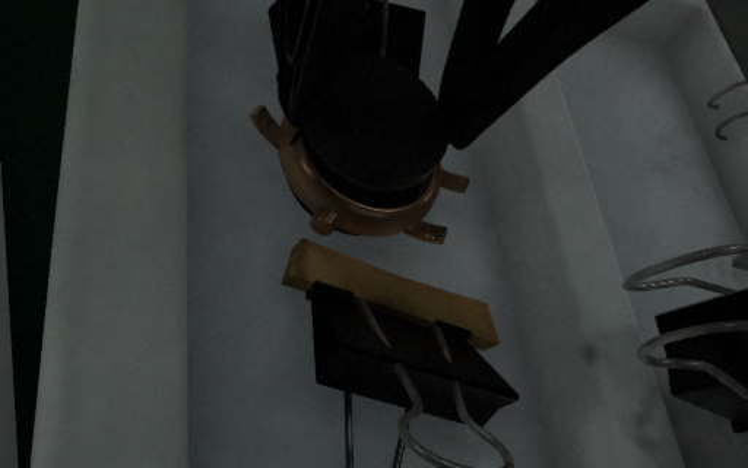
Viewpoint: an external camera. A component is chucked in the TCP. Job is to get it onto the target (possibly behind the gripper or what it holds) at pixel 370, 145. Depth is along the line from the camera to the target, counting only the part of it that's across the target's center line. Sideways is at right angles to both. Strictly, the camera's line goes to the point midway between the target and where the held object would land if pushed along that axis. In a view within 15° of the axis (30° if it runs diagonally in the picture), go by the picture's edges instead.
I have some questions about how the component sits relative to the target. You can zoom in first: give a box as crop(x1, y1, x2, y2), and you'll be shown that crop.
crop(170, 0, 510, 340)
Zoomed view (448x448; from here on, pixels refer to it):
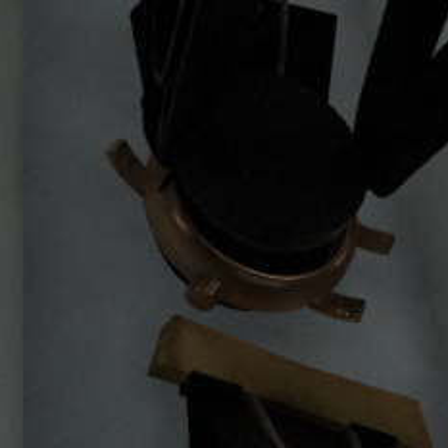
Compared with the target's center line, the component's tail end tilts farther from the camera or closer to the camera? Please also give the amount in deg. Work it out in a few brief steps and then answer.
If it were straight, the component would be seen about 45° from end-on
It's seen about 45° from end-on
Its tail end leans 45 - 45 = 0°
Answer: 0°
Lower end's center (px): x=264, y=170
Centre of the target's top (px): x=264, y=191
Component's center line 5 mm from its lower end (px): x=275, y=153
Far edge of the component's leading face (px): x=302, y=119
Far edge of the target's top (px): x=308, y=131
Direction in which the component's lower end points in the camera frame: [-0.41, 0.47, 0.78]
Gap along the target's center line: 4.0 mm
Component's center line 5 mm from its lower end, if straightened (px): x=276, y=153
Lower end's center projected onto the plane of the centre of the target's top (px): x=254, y=183
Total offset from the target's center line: 2.3 mm
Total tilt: 1°
